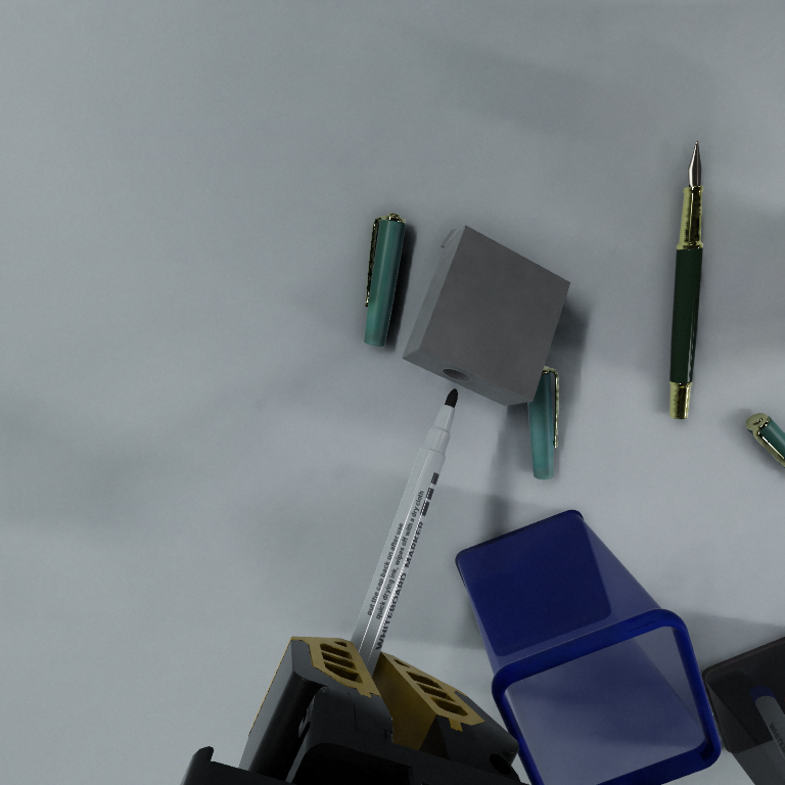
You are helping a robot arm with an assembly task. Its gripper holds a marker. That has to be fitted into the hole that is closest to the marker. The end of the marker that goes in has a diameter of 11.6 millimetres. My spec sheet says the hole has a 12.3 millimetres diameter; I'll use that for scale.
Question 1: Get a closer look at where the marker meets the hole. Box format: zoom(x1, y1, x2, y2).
zoom(390, 350, 520, 480)
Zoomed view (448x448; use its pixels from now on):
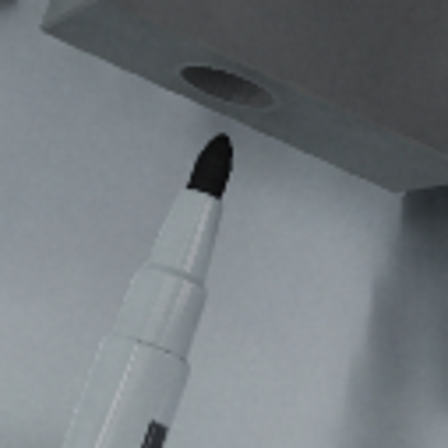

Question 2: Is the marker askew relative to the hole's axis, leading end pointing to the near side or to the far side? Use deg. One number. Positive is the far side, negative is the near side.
1
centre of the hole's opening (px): [227, 87]
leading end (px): [224, 135]
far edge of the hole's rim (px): [222, 99]
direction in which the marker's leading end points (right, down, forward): [0.35, -0.91, 0.23]
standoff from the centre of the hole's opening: 6 mm
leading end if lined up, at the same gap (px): [211, 130]
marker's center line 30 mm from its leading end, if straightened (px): [144, 358]
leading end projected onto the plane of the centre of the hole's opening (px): [240, 91]
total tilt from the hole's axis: 1 deg
